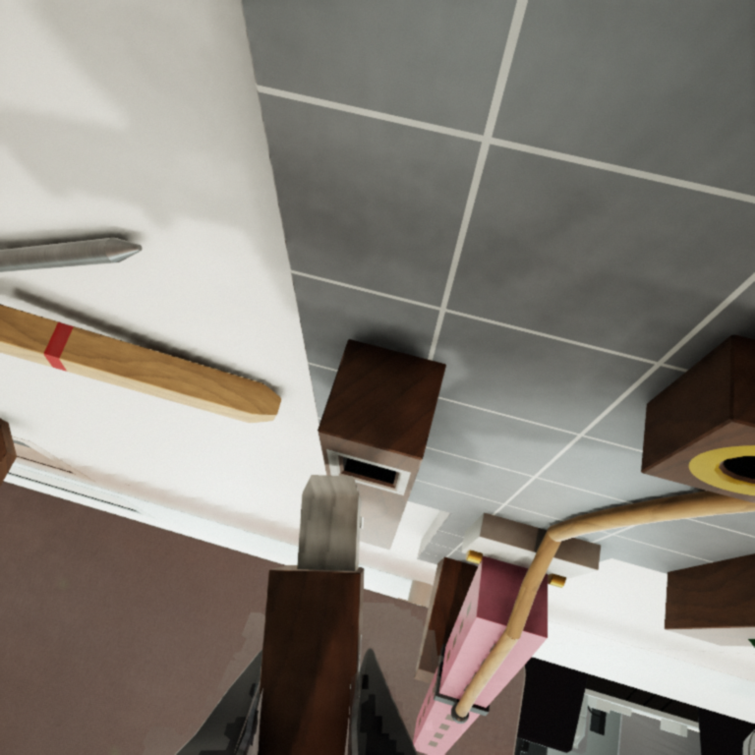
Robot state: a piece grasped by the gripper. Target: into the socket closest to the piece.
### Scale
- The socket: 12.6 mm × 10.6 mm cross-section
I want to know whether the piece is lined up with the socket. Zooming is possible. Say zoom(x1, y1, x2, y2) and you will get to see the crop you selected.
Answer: zoom(60, 290, 460, 690)
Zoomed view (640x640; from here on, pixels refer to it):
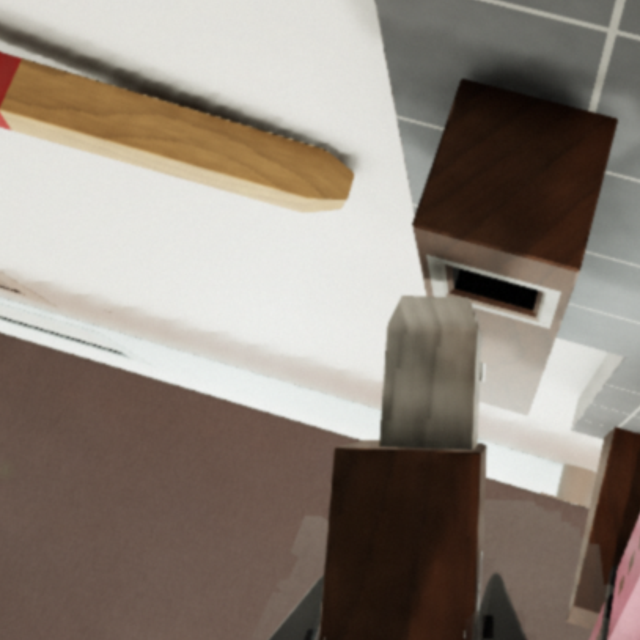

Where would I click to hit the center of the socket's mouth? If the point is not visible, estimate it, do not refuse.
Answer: (492, 294)

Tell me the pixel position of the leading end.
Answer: (438, 301)

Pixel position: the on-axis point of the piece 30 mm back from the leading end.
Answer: (423, 582)

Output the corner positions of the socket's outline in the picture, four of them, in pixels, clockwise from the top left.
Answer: (445, 265), (541, 292), (534, 319), (448, 295)

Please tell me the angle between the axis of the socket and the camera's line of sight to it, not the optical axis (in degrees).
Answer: 75.5°

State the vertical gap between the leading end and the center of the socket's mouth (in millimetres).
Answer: 3.3 mm

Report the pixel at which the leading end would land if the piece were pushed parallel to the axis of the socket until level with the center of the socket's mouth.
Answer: (446, 274)

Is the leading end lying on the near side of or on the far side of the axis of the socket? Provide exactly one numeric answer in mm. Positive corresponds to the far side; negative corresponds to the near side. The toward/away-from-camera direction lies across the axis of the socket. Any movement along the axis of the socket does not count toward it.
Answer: -2.4

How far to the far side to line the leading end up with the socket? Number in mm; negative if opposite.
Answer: 2.4

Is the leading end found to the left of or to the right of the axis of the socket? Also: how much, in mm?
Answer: left, 5.9 mm

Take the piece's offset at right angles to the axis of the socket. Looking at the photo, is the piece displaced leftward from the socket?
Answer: Yes

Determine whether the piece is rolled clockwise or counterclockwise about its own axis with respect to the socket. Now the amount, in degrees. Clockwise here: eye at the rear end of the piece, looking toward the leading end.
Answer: counterclockwise, 0.9°

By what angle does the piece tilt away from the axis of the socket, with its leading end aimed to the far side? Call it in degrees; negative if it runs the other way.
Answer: -7.5

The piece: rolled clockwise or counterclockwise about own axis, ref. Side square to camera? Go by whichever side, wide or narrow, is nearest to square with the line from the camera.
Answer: counterclockwise
